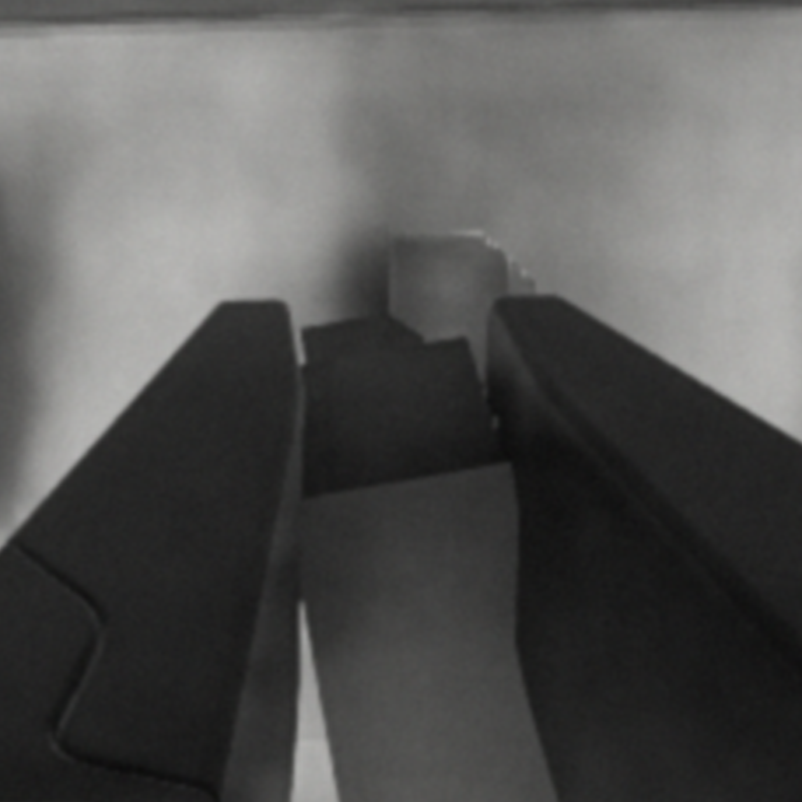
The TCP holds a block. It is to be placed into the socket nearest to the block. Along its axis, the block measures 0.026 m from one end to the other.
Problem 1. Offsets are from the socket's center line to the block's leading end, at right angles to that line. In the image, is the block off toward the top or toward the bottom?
Bottom

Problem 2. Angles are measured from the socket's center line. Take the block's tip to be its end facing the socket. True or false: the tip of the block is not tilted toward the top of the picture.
False

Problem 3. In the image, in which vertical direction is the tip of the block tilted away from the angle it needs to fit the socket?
Up

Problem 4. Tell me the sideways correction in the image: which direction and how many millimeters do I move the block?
Right, 6.0 mm
